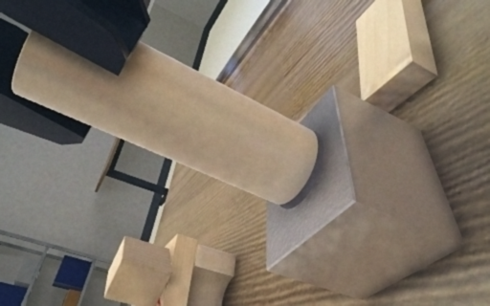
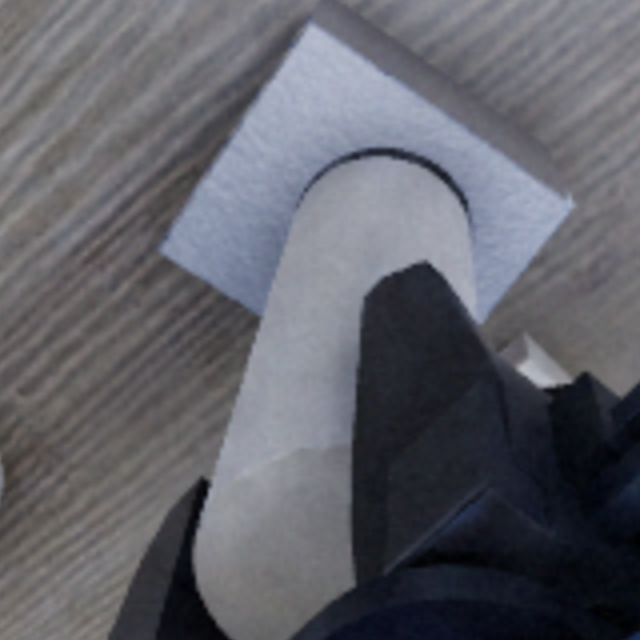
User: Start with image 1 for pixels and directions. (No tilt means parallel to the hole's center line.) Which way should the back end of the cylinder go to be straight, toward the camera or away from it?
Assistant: Away from the camera, by 1.6°.
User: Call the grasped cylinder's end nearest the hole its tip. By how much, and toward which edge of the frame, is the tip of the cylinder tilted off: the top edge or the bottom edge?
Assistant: 2.5° toward the bottom edge
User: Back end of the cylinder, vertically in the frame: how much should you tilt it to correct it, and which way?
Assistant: 2.5°, down
